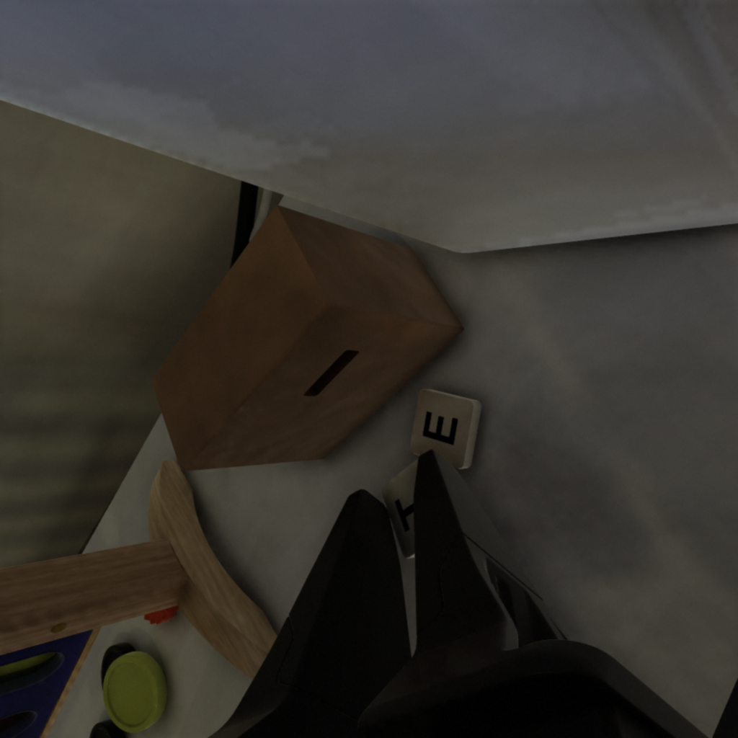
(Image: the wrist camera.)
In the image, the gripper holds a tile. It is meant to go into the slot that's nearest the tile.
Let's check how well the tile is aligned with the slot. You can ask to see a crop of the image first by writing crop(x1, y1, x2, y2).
crop(270, 280, 480, 490)
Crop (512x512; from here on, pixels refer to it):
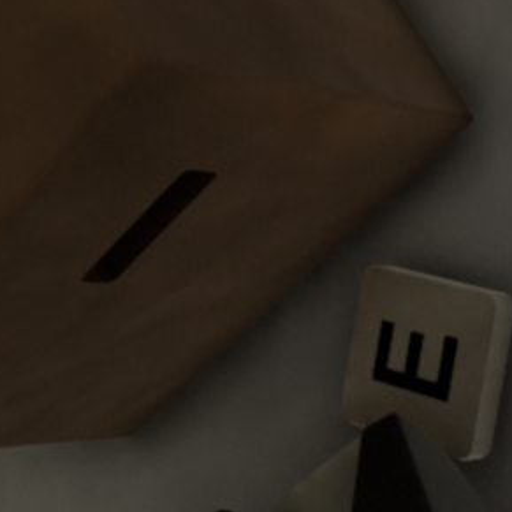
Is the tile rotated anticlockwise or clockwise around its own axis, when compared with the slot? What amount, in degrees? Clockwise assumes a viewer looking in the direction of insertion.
anticlockwise, 9 deg
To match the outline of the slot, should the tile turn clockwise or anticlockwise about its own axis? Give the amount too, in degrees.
clockwise, 9 deg
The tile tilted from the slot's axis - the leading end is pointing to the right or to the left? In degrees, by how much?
right, 7 deg
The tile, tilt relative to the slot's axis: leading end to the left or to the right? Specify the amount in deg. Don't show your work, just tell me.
right, 7 deg
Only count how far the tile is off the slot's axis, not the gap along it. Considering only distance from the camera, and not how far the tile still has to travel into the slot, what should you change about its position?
Move it closer to the camera
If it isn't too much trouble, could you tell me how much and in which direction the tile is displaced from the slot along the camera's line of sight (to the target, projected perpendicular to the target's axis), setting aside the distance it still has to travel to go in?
6.1 mm away from the camera
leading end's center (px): [332, 465]
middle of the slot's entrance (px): [147, 228]
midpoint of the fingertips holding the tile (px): [317, 500]
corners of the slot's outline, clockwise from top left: [185, 169], [219, 173], [112, 282], [77, 282]
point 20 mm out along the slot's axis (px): [225, 385]
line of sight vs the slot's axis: 63 deg
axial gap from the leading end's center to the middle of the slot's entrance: 30.8 mm
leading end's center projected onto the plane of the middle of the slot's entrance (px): [207, 225]
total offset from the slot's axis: 8.6 mm
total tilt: 7 deg
